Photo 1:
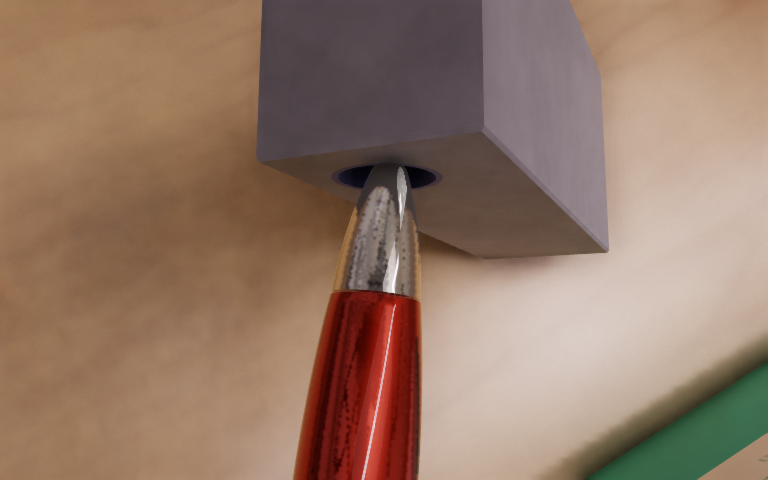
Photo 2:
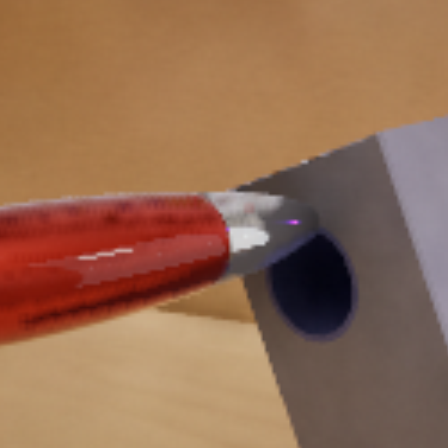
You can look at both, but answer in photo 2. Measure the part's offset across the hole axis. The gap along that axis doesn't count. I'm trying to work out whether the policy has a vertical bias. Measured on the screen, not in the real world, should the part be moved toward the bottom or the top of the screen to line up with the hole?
Bottom

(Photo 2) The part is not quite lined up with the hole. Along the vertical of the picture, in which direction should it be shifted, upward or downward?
Downward

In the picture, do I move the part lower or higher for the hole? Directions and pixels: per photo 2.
Move it lower in the picture.

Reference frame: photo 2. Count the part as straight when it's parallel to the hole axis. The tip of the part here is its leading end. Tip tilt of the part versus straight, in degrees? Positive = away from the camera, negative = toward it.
-4.1°

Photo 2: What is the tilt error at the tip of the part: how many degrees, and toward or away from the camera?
4.1° toward the camera

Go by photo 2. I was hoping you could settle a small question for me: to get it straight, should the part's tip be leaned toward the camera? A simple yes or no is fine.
No

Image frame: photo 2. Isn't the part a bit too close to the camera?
Yes

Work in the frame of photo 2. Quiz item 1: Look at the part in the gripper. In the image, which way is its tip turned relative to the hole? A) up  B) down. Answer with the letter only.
B

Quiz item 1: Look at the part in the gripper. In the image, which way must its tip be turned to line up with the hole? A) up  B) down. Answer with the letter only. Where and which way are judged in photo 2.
A

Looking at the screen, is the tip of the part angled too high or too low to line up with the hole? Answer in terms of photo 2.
Too low
